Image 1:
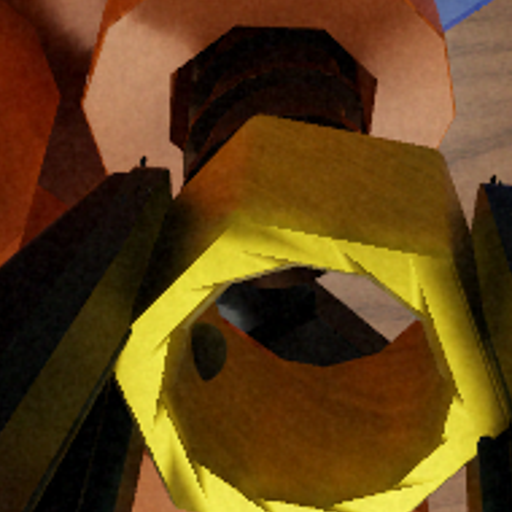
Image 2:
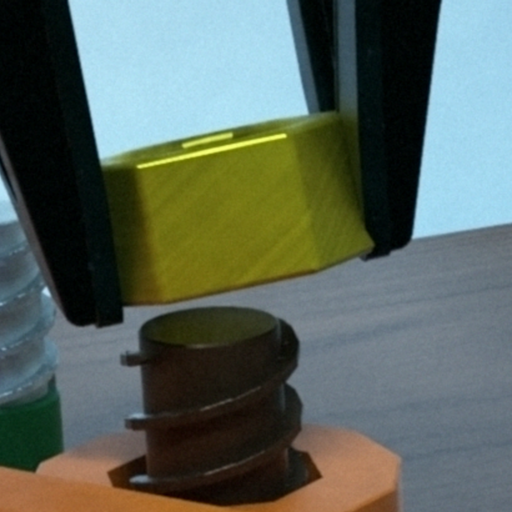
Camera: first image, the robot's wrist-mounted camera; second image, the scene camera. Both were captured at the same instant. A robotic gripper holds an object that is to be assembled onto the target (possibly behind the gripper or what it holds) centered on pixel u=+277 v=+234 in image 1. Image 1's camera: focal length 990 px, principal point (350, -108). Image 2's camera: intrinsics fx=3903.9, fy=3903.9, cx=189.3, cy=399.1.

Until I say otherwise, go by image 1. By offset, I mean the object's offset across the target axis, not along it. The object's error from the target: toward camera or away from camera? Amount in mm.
Toward camera, 0.6 mm.

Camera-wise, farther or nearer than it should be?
Nearer

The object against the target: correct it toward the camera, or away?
away

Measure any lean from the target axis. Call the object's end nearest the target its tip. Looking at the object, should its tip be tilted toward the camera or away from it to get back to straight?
toward

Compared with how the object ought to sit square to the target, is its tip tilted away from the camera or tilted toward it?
Away from the camera

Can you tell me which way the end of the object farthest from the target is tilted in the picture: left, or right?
Left

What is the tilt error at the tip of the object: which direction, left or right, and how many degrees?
Right, 6°

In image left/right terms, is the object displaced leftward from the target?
No

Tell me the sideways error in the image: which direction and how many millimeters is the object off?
Right, 3.8 mm

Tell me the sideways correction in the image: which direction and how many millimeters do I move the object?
Left, 3.8 mm
